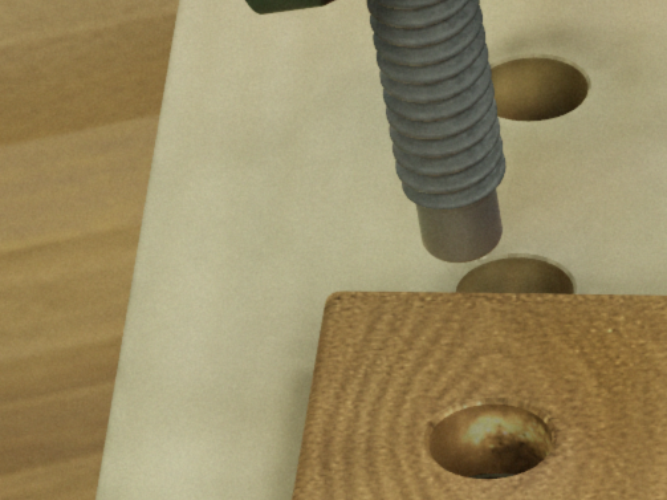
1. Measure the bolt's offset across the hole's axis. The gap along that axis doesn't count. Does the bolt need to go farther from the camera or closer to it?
Closer to the camera, by 0.9 mm.
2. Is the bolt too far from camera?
Yes
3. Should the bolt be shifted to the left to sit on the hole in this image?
No
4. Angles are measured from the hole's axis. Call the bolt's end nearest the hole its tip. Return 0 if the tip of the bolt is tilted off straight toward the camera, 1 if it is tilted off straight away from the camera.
1
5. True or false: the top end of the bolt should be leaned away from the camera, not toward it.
True
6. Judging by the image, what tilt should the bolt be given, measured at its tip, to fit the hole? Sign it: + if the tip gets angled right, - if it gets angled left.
-5°
